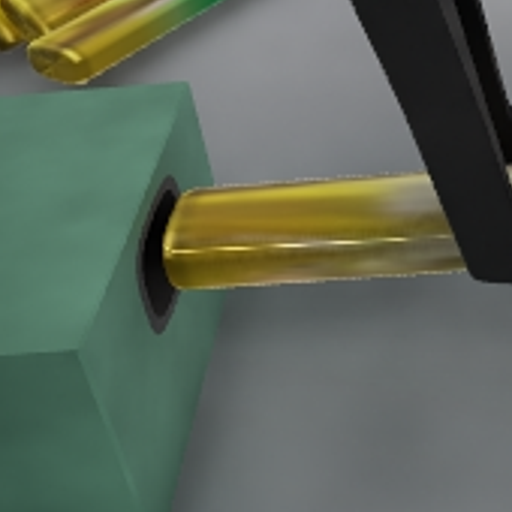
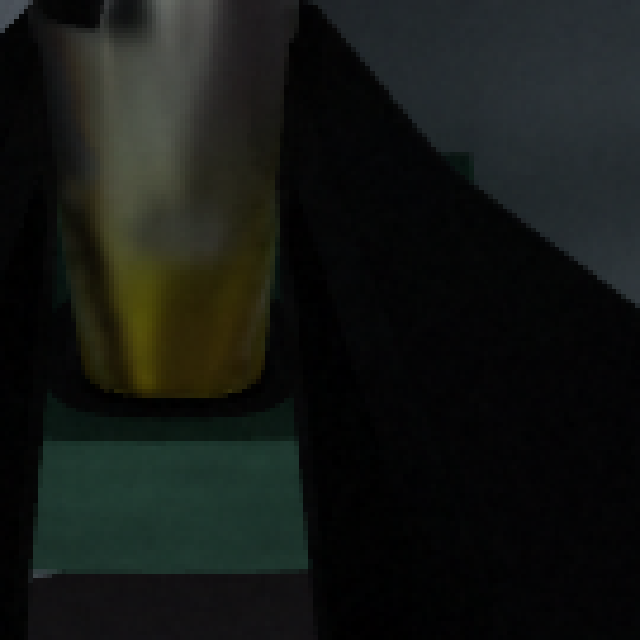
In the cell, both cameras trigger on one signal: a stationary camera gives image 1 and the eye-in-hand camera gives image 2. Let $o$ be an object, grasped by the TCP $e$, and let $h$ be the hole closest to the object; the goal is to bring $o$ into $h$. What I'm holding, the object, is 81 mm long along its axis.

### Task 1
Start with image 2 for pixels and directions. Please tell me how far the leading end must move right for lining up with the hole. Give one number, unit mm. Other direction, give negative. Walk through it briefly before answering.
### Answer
Leading end at (173, 363), hole at (172, 352)
Gap along the axis ≈ 2.5 mm
Pushed straight in, it lands at (174, 371)
Its miss has a component of 0.4 px right
Scale that way ≈ 8.45 px/mm
Offset = 0.4 / 8.45 = 0.0 mm
So: 0.0

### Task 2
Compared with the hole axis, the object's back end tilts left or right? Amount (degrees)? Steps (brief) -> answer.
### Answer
Leading end at (173, 363)
50 mm back along its center line: (166, 128)
If it were straight, that would be at (155, 125)
The difference has a component of 10.7 px right
At about 11.42 px/mm, that's 10.7 / 11.42 = 0.9 mm
Its back end leans asin(0.9 / 50) = 1° that way, so its leading end points left
So: right, 1 degree

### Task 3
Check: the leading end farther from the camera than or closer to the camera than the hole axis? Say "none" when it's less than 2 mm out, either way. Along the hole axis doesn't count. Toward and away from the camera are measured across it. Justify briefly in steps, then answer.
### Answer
Image 2: leading end at (173, 363), hole at (172, 352)
Image 1: leading end at (176, 238), hole at (165, 252)
Let g be the gap along the axis, d the offset away from image 2's camera, and s the offset to the right in image 2
s ≈ 0.1 mm
In image 2 it looks -1.3 mm out along the axis: 0.43 g + 0.9 d = -1.3
In image 1 it looks 1.9 mm out along the axis: 0.96 g + 0.18 d - 0.23 s = 1.9
Solving: g = 2.5 mm, d = -2.6 mm
So: closer
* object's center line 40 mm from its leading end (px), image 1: (423, 221)
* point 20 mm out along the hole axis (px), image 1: (286, 243)
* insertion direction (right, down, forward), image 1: [-1.00, 0.07, 0.05]
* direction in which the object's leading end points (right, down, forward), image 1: [-1.00, 0.06, 0.07]
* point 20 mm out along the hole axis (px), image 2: (166, 274)
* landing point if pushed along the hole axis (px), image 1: (160, 239)

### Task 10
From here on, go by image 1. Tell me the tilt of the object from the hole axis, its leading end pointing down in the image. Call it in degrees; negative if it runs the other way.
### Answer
0

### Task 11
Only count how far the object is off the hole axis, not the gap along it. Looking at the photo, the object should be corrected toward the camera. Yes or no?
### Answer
No
